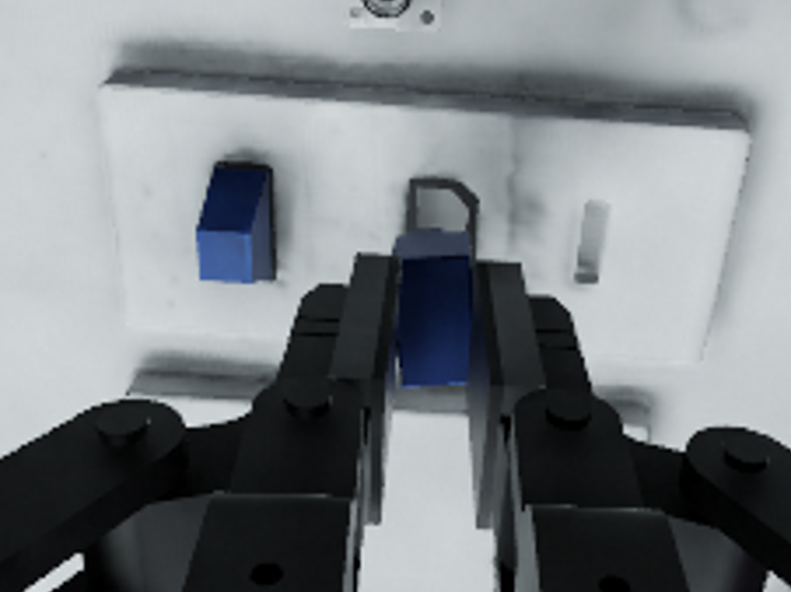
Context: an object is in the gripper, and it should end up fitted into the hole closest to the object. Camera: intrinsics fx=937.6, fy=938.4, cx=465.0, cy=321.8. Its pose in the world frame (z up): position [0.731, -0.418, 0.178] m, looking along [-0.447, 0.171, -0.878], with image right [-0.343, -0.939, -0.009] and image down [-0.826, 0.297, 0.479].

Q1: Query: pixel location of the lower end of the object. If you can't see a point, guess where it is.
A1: (438, 275)
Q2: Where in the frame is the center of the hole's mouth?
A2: (440, 235)
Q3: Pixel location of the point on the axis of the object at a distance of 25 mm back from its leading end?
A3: (434, 322)
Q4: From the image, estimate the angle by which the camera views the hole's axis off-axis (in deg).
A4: 23°
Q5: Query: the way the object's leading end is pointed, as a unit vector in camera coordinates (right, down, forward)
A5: [0.00, -0.33, 0.94]
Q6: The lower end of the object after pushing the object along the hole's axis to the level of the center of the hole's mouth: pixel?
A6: (440, 246)
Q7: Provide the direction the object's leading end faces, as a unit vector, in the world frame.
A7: [-0.15, 0.07, -0.99]
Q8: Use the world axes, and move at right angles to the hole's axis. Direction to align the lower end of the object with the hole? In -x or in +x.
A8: +x
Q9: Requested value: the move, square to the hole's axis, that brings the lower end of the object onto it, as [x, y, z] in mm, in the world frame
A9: [2.2, -0.8, 0.0]
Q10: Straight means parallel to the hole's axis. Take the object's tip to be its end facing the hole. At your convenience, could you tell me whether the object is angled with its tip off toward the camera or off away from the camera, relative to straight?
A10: Away
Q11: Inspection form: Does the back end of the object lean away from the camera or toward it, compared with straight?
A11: The back end leans 9° toward the camera.
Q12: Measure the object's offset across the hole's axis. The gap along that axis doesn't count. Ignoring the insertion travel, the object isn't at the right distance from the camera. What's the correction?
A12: Bring it closer to the camera.
